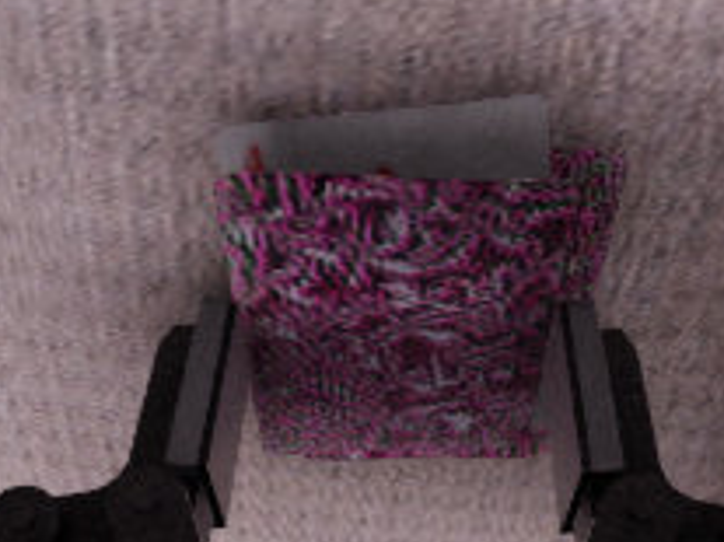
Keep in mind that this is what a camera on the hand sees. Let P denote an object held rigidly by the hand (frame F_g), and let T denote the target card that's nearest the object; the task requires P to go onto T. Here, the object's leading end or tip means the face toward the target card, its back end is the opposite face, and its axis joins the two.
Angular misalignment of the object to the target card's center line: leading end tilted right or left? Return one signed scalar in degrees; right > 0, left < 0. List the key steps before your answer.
Leading end at [399, 336]
10 mm back along its center line: [401, 381]
If it were straight, that would be at [399, 375]
The difference has a component of 1.1 px right
At about 5.69 px/mm, that's 1.1 / 5.69 = 0.2 mm
Its back end leans asin(0.2 / 10) = 1° that way, so its leading end points left
Answer: -1
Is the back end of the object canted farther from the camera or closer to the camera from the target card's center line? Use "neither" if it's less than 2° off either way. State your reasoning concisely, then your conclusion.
If it were straight, the object would be seen about 45° from end-on
It's seen about 55° from end-on
Its back end leans 55 - 45 = 10° farther from the camera, so its leading end points closer to the camera
Answer: farther
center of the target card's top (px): [403, 305]
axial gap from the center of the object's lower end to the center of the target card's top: 8.8 mm
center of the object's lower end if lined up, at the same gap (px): [404, 337]
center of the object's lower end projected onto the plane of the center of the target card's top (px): [399, 304]
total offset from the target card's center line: 0.8 mm
